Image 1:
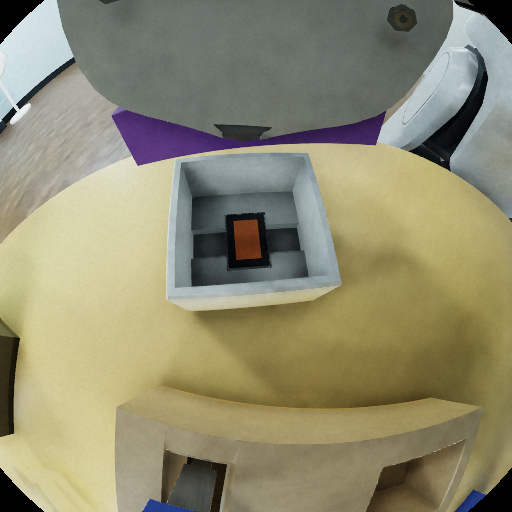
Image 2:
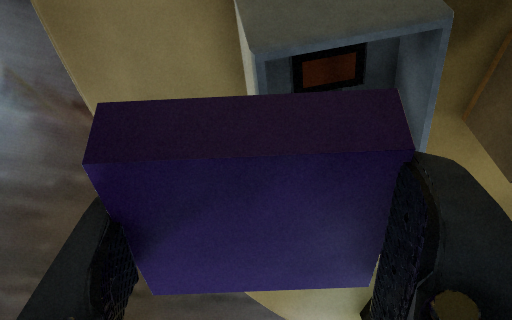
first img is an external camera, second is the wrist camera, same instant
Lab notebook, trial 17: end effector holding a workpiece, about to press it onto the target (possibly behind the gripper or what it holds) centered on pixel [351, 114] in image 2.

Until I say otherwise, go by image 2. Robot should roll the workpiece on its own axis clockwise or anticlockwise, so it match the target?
anticlockwise

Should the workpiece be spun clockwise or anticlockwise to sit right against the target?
anticlockwise

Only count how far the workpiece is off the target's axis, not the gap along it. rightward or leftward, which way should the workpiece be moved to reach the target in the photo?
rightward

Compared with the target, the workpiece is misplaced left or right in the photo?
Left

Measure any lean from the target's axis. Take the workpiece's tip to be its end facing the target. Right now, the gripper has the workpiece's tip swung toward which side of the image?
Right

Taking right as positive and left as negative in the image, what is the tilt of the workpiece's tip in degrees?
10.3°

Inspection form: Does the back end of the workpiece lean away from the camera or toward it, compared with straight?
The back end leans 4.4° away from the camera.

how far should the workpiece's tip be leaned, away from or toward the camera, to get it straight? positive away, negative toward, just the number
+4.4°
